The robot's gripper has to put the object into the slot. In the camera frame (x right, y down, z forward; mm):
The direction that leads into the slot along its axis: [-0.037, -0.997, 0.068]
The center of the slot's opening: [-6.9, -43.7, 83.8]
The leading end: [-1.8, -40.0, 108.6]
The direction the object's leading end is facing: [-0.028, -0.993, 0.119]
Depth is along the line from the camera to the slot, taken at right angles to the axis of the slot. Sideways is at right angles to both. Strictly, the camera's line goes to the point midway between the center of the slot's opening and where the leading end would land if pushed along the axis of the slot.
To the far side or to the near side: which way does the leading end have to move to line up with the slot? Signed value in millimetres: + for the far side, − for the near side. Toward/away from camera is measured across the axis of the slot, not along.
-25

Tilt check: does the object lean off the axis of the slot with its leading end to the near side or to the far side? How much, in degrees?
far side, 3 deg

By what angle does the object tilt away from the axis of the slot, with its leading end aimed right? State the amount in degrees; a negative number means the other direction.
+1

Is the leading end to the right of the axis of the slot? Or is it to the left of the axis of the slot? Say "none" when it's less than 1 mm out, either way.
right
